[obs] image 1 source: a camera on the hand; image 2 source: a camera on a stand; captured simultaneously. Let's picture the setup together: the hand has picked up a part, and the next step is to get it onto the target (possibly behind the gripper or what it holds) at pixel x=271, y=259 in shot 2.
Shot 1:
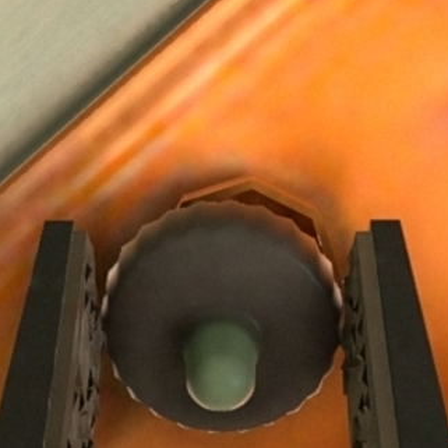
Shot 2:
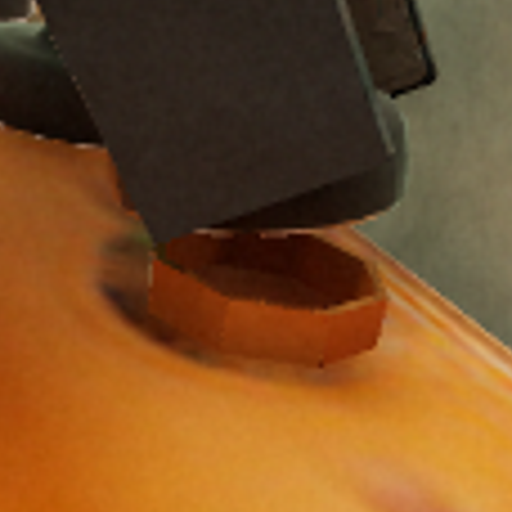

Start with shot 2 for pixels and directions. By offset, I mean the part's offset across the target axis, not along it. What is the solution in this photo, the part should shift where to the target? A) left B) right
B

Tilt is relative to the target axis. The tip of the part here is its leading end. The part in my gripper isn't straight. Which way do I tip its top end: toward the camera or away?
Toward the camera.

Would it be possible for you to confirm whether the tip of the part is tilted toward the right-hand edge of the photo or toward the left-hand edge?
It is tilted toward the right-hand edge.

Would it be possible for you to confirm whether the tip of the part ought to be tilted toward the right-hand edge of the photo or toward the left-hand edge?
It ought to be tilted toward the left-hand edge.

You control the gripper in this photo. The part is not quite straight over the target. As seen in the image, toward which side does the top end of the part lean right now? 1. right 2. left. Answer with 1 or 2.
2

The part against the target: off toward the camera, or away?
away

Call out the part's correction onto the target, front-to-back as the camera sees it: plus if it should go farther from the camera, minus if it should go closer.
-4.2 mm
